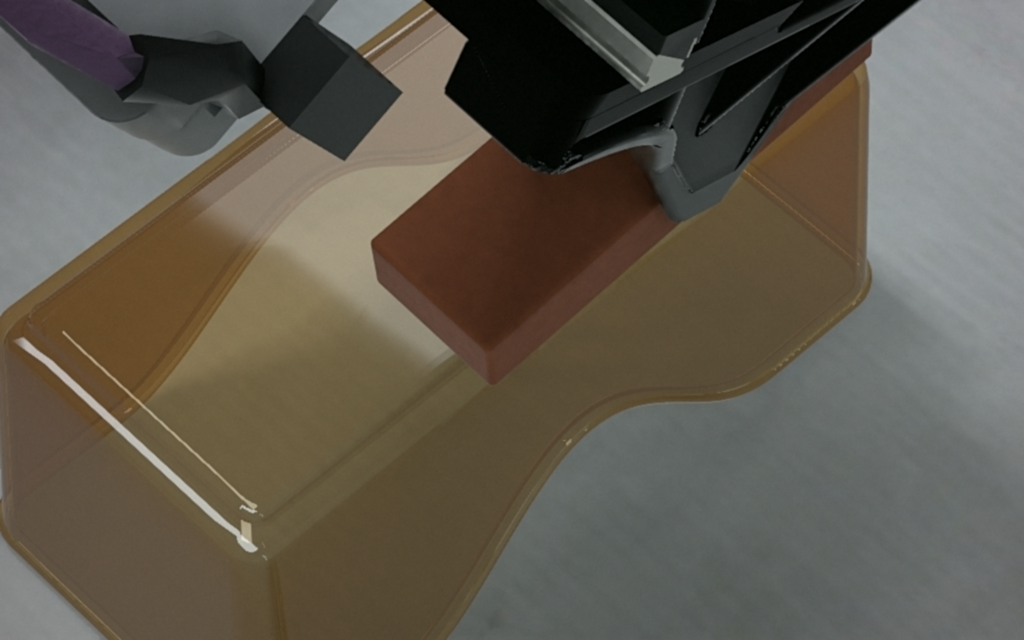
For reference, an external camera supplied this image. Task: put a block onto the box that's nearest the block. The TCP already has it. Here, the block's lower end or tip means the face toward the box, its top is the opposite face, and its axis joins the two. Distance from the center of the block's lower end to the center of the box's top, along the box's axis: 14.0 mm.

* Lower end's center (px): (627, 167)
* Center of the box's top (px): (442, 180)
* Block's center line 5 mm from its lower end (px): (626, 152)
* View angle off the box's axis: 37°
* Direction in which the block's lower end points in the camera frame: [0.06, 0.46, 0.89]
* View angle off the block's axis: 29°
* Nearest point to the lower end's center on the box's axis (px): (441, 131)
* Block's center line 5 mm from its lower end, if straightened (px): (628, 149)
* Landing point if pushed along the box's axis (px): (624, 215)
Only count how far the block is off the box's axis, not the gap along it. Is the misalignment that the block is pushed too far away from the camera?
No
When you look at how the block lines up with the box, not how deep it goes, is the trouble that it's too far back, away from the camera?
No
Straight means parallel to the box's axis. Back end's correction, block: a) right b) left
a
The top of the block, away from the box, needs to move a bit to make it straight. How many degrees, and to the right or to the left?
4° to the right
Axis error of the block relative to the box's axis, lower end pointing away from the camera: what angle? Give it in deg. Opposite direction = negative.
7
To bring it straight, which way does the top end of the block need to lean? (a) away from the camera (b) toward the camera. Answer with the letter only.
a
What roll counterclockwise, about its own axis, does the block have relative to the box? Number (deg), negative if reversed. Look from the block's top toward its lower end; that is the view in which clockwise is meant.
-1
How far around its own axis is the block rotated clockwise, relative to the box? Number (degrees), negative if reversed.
1
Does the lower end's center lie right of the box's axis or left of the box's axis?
Right
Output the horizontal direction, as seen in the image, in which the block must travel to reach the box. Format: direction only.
left
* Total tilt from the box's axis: 8°
